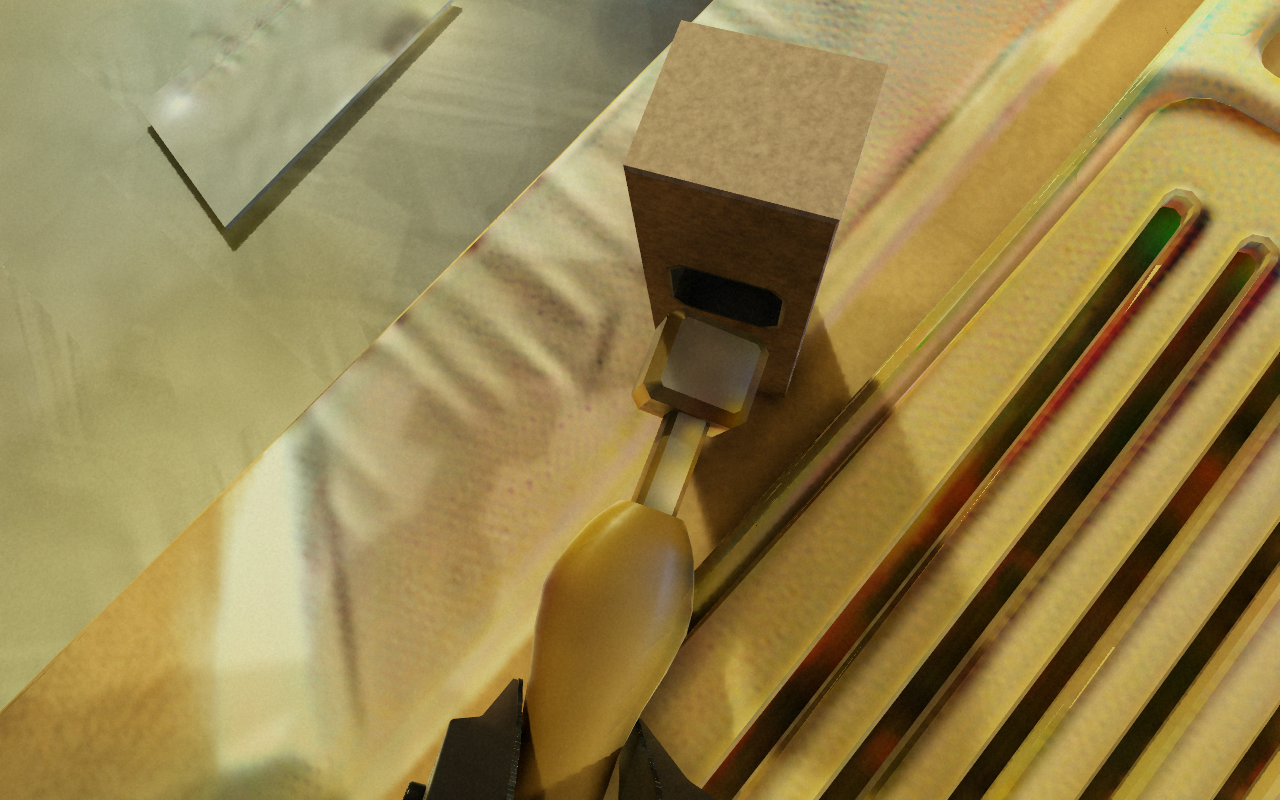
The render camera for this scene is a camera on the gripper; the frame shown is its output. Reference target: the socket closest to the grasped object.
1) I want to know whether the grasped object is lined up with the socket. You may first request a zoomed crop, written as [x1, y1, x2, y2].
[440, 160, 1070, 790]
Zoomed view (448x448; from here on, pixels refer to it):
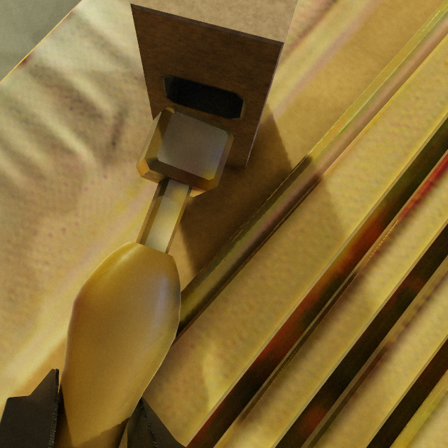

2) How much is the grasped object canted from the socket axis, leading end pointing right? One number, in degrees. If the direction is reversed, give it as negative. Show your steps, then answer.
Leading end at x=195, y=121
50 mm back along its center line: x=149, y=260
If it were straight, that would be at x=147, y=260
The difference has a component of 2.0 px right
At about 3.12 px/mm, that's 2.0 / 3.12 = 0.6 mm
Its rear end leans asin(0.6 / 50) = 1° that way, so its leading end points left
=> -1

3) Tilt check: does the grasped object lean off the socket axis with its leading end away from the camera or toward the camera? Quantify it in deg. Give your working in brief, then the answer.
If it were straight, the grasped object would be seen about 69° from end-on
It's seen about 70° from end-on
Its rear end leans 70 - 69 = 1° away from the camera, so its leading end points toward the camera
=> 1° toward

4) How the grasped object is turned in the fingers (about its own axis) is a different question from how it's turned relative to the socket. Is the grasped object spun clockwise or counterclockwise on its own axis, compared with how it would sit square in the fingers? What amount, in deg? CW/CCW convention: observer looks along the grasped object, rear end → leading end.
1° clockwise

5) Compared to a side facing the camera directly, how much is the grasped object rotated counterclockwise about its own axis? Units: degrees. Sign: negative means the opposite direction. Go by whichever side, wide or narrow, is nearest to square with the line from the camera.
-12

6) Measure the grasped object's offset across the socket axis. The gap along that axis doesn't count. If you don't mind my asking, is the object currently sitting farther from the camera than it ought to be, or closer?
farther

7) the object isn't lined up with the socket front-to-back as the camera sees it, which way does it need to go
forward, toward the camera

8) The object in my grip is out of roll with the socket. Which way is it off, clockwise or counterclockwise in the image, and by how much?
Clockwise, by 18°.

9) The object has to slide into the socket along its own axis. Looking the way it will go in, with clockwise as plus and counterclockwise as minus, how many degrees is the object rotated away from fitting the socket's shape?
+18°
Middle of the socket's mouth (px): x=202, y=98
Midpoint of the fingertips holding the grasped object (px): x=94, y=388
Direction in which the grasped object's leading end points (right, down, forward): [0.32, -0.92, 0.23]
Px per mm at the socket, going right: 3.0
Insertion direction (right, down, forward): [0.33, -0.91, 0.24]
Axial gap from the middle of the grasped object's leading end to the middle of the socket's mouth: 6.9 mm
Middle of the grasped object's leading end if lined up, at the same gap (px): x=196, y=116
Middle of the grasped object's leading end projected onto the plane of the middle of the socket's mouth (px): x=201, y=103
